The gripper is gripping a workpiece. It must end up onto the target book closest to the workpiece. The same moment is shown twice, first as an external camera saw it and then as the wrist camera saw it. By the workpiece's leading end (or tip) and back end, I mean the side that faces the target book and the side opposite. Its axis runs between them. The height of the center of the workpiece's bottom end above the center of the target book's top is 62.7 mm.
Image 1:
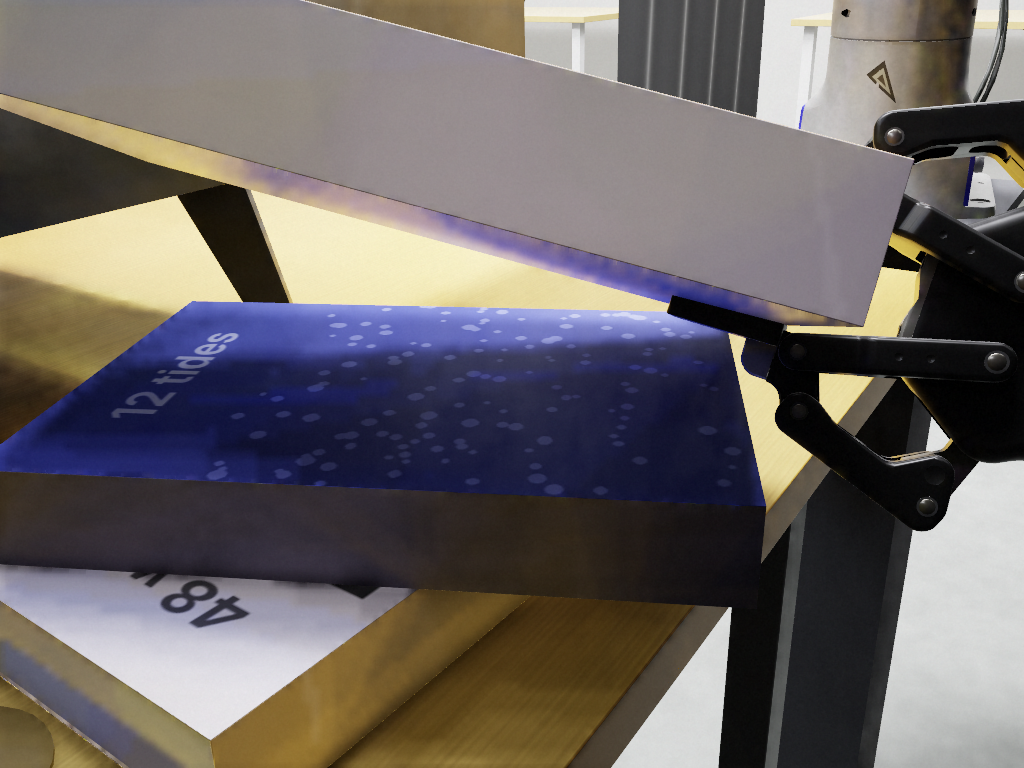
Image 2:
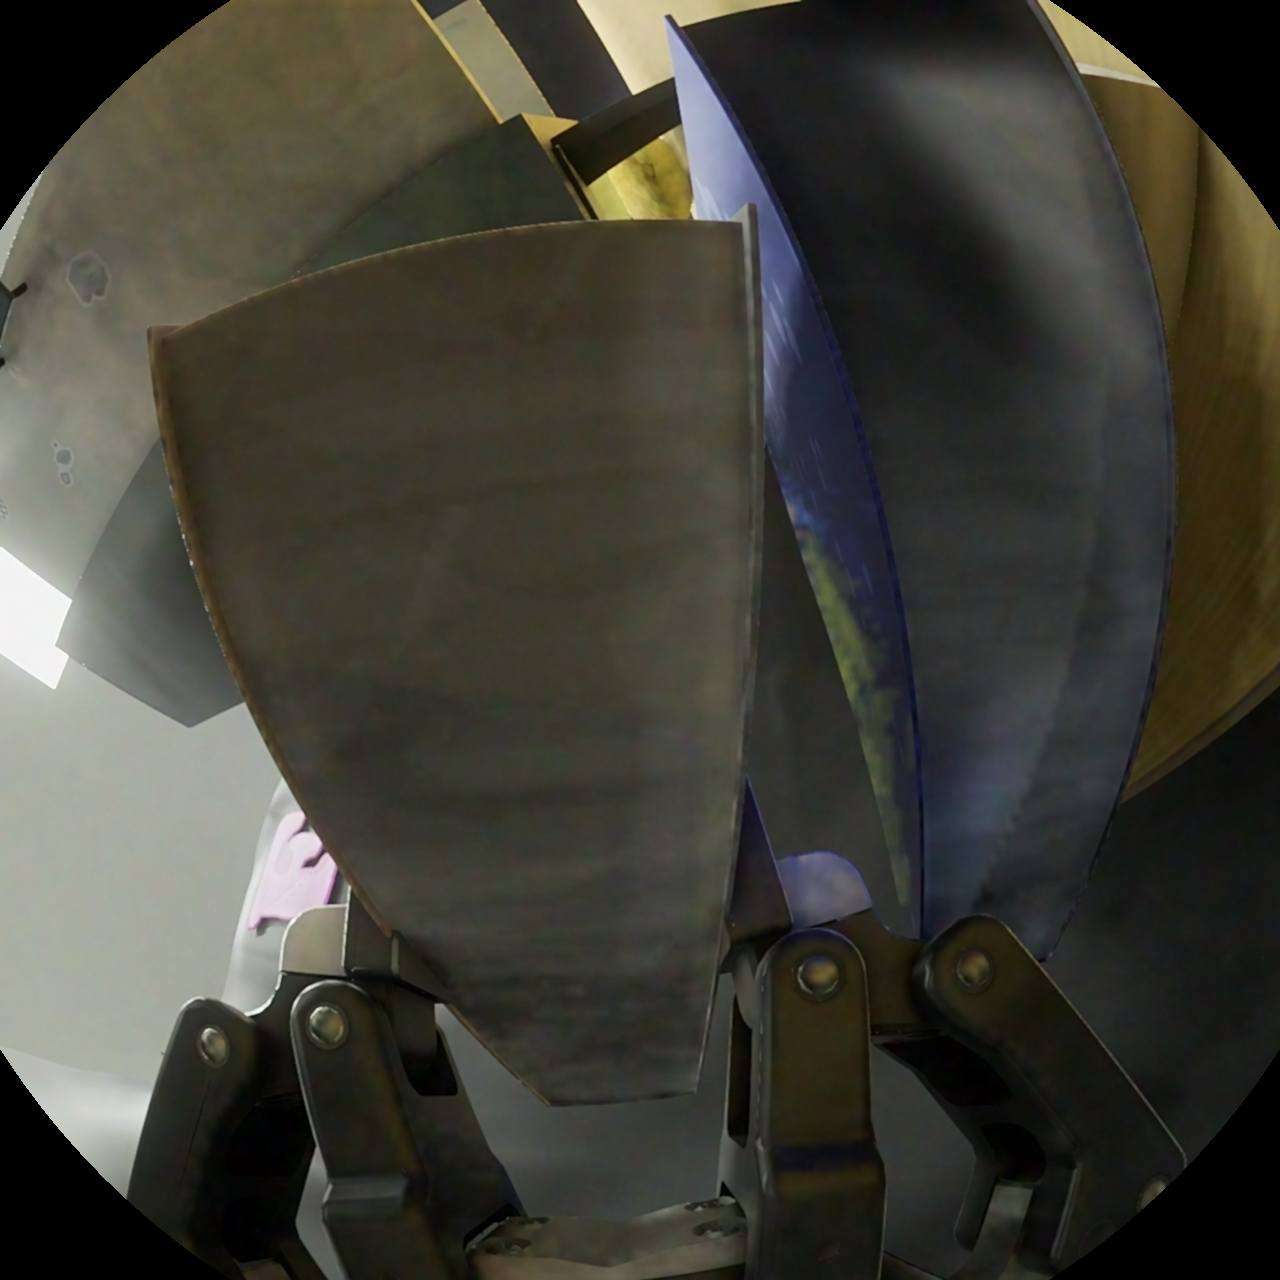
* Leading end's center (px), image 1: (404, 221)
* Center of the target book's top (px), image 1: (408, 378)
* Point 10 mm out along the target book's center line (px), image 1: (406, 353)
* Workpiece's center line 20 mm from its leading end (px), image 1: (419, 162)
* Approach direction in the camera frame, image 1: [0.02, 0.92, 0.40]
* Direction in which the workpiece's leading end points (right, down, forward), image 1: [-0.26, 0.96, 0.08]
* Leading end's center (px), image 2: (630, 601)
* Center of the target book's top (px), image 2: (796, 500)
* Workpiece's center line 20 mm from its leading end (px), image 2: (572, 607)
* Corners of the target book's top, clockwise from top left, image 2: (659, 10), (805, 569), (915, 1002), (705, 292)
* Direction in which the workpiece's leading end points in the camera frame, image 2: [0.99, -0.10, 0.07]
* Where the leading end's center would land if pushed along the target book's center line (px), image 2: (810, 545)
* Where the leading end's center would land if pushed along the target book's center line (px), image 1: (415, 393)
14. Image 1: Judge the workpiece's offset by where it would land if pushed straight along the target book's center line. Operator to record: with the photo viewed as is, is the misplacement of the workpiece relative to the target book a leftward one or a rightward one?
Rightward
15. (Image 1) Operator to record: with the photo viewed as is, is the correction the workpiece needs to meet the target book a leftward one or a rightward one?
Leftward
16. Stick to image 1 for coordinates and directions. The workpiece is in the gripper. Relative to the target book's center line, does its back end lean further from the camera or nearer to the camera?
Further
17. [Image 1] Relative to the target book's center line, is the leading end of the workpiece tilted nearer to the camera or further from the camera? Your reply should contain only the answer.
Nearer
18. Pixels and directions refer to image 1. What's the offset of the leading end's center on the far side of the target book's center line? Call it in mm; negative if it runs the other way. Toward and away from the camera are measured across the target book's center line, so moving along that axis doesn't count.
-15
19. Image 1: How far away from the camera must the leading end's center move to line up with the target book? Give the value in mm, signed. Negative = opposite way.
15
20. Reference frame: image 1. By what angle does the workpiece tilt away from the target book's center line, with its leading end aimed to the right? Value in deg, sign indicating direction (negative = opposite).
-18
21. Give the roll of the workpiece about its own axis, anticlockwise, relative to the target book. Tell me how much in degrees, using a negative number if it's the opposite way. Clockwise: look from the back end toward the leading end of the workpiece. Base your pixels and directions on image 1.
1
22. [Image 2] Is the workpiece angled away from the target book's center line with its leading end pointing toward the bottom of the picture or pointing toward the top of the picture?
Down
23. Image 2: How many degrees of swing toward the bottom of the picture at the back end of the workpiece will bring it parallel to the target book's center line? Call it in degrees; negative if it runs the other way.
13
